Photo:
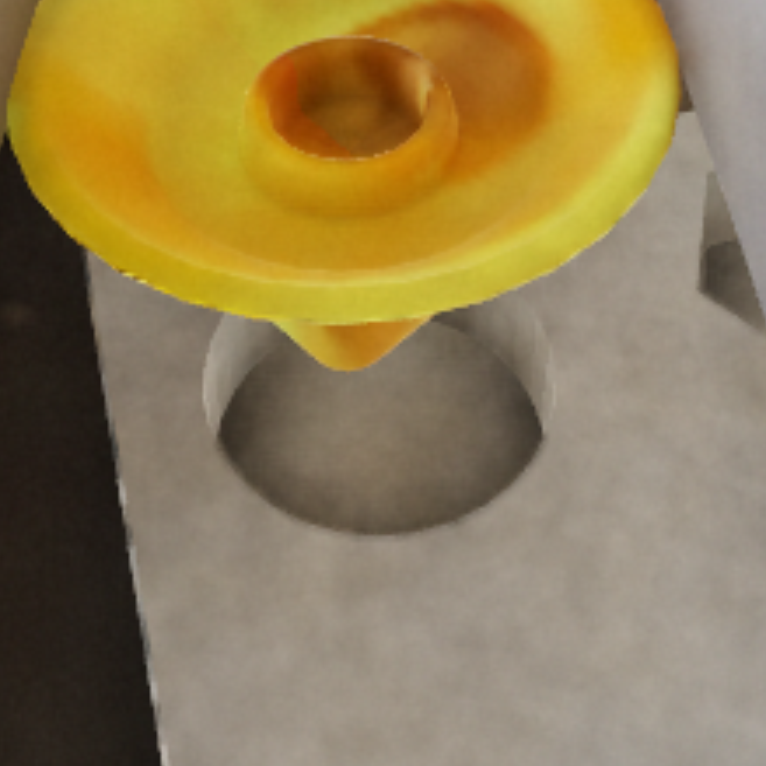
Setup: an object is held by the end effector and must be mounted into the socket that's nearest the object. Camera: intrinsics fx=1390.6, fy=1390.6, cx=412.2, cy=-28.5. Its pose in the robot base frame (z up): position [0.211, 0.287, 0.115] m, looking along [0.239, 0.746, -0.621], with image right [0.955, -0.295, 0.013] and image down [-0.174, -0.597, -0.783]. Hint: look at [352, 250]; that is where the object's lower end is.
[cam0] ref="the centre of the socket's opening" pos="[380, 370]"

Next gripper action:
Move the object 2 mm right and 5 mm to the far side. Then slide it straight in.
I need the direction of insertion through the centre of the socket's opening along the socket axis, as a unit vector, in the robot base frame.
[0.00, 0.00, -1.00]
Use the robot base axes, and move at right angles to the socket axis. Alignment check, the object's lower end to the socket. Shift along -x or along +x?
+x
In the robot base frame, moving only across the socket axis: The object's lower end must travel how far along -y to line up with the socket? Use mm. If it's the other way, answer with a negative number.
-4
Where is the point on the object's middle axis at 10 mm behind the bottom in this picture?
[348, 136]
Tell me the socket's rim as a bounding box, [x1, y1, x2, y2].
[203, 235, 555, 534]
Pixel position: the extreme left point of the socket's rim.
[203, 374]
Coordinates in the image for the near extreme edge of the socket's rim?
[383, 535]
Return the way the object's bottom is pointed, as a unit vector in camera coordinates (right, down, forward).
[0.00, 0.79, 0.61]
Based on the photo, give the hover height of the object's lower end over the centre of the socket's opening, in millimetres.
19 mm
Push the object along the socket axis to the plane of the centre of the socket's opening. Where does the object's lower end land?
[356, 426]
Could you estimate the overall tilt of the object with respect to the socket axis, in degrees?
1°
